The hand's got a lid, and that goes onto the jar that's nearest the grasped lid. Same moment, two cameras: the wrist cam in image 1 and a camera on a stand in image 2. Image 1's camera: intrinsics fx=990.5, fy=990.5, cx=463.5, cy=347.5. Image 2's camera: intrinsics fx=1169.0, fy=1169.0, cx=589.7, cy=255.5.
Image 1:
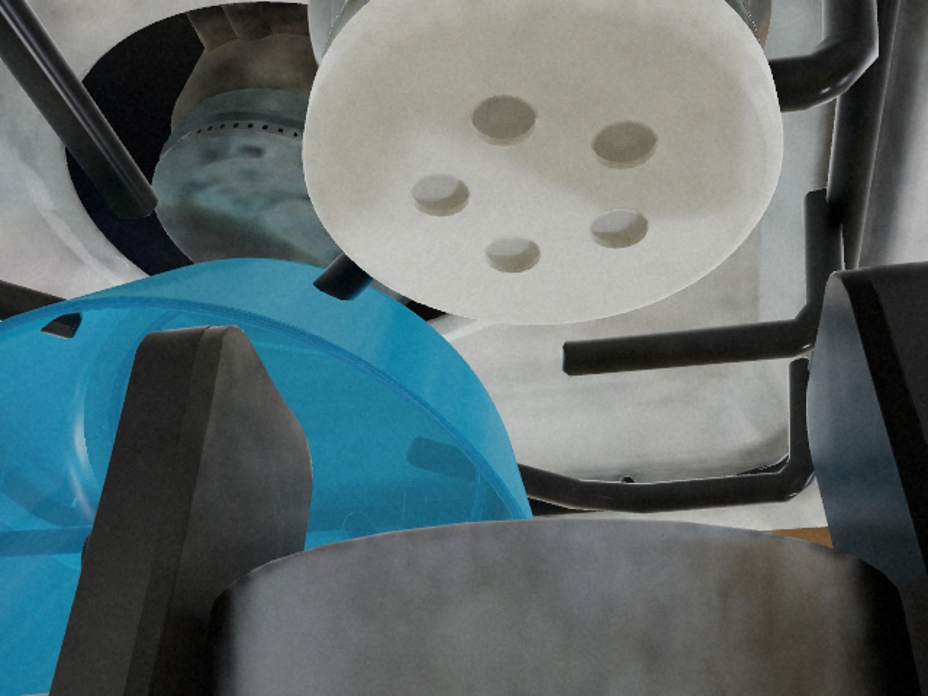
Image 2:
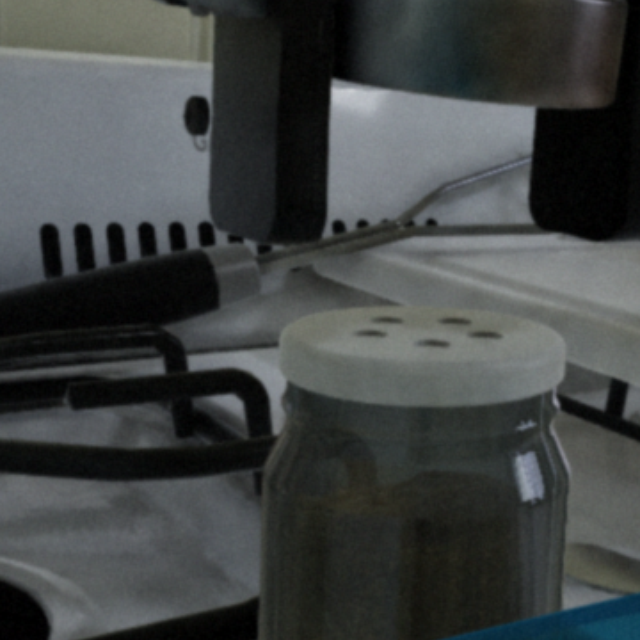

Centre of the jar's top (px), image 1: (539, 193)
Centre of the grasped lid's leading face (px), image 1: (547, 619)
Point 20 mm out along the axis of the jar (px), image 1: (543, 399)
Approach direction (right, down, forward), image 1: [0.03, -0.82, 0.57]
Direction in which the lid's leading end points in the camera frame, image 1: [0.00, -0.88, 0.47]
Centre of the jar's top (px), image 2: (425, 330)
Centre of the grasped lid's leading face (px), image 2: (450, 81)
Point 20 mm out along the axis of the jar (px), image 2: (432, 187)
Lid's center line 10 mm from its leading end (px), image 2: (458, 5)
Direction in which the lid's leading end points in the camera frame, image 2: [-0.14, 0.97, 0.22]
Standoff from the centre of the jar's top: 34.4 mm
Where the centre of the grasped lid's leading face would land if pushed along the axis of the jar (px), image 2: (437, 337)
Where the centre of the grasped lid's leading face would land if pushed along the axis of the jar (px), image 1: (538, 229)

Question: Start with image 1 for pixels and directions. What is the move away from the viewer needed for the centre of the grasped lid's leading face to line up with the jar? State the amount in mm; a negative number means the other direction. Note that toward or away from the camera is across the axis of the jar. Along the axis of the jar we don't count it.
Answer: -4.5

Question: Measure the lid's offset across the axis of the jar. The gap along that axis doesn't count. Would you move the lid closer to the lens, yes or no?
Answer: Yes

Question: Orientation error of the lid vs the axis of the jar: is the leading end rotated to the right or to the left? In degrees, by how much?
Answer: Left, 1 degree

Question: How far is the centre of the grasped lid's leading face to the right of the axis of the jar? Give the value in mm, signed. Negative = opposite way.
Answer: -0.1

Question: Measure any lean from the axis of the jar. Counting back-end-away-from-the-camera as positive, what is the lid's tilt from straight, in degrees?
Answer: 7 degrees

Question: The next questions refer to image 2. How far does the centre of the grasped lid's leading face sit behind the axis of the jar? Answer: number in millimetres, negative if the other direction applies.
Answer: -4.1

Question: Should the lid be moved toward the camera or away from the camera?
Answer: away from the camera
